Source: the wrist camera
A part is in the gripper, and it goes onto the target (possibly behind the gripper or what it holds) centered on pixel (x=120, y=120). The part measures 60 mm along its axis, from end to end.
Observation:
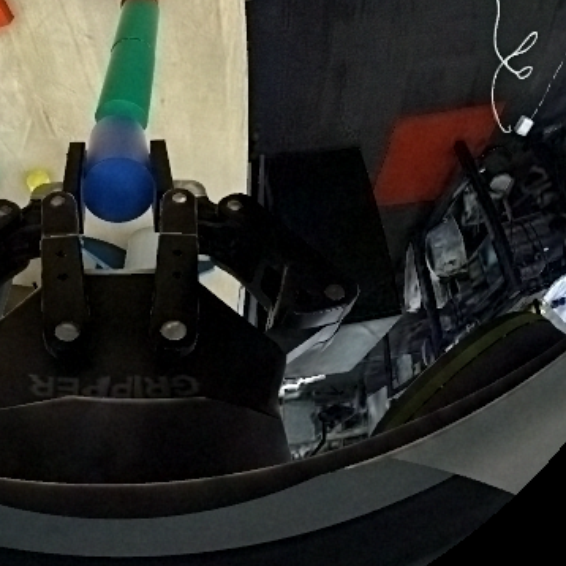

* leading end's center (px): (117, 140)
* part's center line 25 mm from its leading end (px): (117, 158)
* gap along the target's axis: 15.3 mm
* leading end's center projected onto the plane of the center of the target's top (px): (121, 120)
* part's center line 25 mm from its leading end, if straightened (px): (109, 177)

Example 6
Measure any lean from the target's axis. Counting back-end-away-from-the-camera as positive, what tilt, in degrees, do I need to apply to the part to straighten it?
28 degrees

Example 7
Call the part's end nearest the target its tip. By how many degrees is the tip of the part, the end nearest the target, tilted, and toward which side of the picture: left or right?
4° to the left
